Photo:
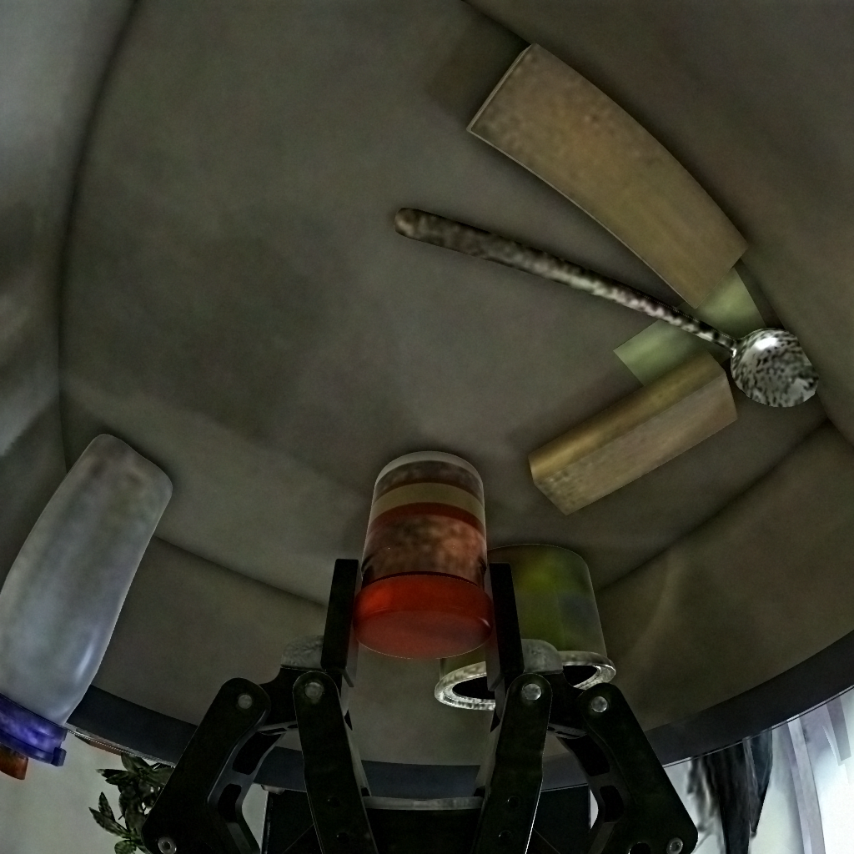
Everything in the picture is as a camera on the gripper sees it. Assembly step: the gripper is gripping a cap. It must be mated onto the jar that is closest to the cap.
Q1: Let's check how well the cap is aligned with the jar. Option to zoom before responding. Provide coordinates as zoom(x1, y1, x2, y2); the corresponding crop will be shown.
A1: zoom(320, 500, 570, 750)
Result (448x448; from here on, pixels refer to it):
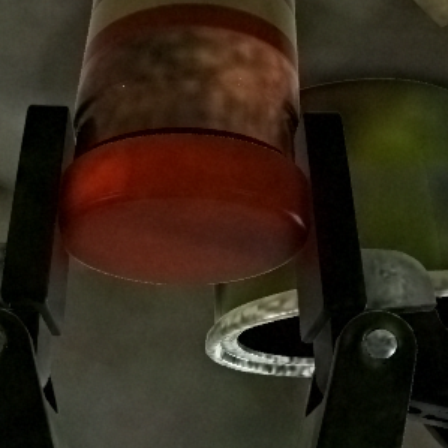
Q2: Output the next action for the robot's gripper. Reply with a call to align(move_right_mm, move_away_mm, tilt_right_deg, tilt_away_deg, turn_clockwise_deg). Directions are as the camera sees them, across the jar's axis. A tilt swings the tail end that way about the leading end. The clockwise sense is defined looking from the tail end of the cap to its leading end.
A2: align(-0.2, 0.5, 0, 1, 0)
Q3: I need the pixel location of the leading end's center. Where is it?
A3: [183, 193]
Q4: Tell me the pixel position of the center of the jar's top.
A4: [182, 182]
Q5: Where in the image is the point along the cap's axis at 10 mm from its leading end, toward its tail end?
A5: [183, 245]
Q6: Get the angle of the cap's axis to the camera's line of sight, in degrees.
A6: 64 deg
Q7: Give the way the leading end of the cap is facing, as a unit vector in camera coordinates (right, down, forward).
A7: [0.01, -0.63, 0.77]
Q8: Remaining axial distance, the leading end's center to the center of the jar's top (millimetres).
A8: 2.5 mm
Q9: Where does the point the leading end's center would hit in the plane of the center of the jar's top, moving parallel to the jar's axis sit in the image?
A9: [184, 181]
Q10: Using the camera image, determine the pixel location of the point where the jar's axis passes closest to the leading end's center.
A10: [182, 194]
